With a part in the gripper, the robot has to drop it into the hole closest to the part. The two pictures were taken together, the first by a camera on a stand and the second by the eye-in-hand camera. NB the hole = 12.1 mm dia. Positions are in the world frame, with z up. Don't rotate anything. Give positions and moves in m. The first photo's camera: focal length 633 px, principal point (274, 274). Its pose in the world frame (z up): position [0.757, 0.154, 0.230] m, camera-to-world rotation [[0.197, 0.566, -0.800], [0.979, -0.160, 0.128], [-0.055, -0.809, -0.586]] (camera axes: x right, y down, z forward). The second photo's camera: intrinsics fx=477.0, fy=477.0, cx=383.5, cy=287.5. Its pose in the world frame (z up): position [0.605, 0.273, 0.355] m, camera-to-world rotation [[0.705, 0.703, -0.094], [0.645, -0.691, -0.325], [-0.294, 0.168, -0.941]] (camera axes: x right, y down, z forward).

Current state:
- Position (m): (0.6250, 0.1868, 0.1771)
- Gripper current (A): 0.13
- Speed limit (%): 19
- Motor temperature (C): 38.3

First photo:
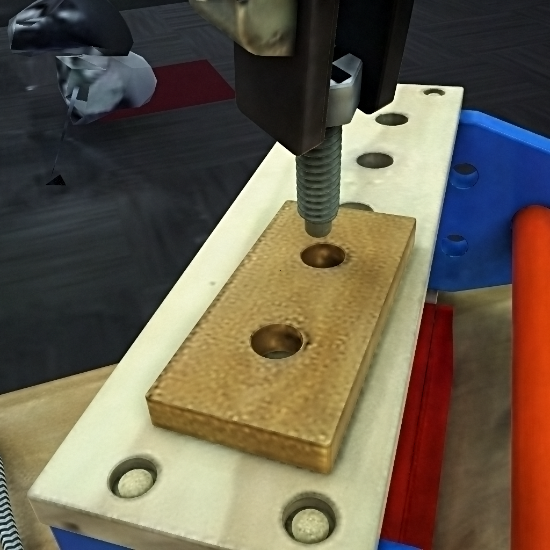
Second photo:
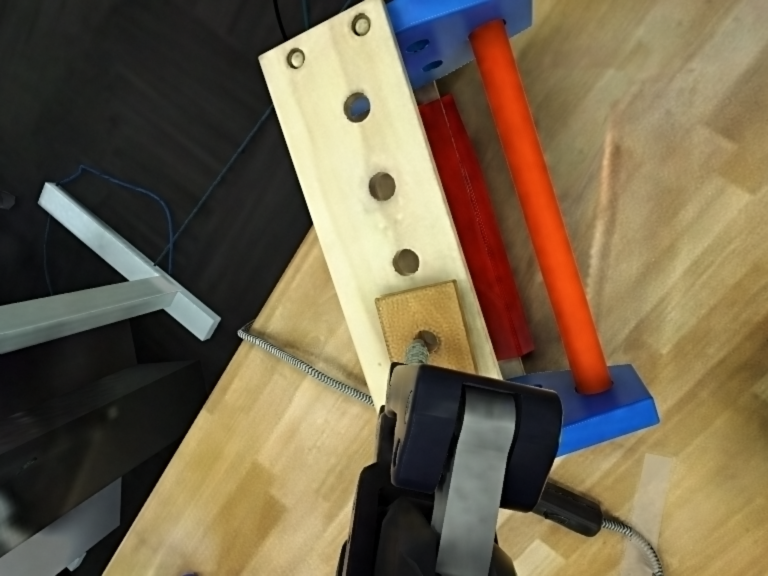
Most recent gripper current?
0.13 A

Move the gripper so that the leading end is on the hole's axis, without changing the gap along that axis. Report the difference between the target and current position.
(0.0019, 0.0007, 0.0000)
